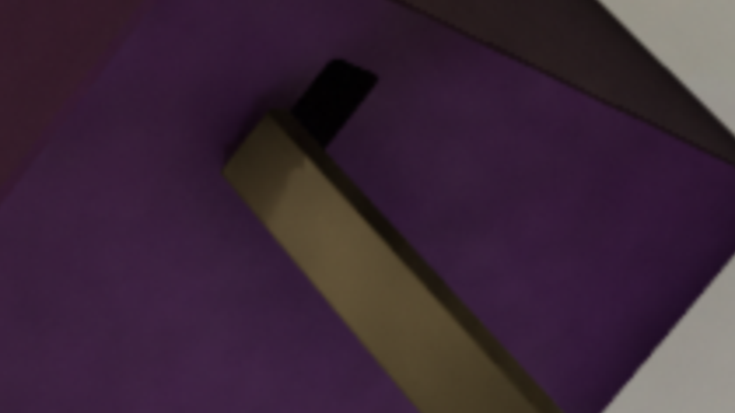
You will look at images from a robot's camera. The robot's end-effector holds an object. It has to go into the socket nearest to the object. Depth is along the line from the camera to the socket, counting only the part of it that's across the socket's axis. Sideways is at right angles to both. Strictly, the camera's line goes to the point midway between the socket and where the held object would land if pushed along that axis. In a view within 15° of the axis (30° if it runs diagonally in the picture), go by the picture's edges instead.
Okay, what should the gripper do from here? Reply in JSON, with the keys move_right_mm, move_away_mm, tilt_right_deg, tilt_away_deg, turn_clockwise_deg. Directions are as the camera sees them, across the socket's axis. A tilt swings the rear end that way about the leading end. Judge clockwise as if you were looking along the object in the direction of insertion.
{"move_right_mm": 4.1, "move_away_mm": 3.6, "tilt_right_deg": -1, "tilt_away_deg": -16, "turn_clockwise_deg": 7}

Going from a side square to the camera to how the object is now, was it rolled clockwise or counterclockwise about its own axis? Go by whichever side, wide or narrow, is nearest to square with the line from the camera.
counterclockwise

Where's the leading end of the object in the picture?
(253, 140)

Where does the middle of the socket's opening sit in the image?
(314, 121)

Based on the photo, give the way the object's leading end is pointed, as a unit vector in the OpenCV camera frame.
[-0.64, -0.69, 0.35]

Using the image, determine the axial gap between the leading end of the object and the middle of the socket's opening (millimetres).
0.8 mm

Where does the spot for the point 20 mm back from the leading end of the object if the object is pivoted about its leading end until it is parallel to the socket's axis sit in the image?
(404, 327)

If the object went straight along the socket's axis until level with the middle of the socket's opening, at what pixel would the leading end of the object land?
(247, 133)
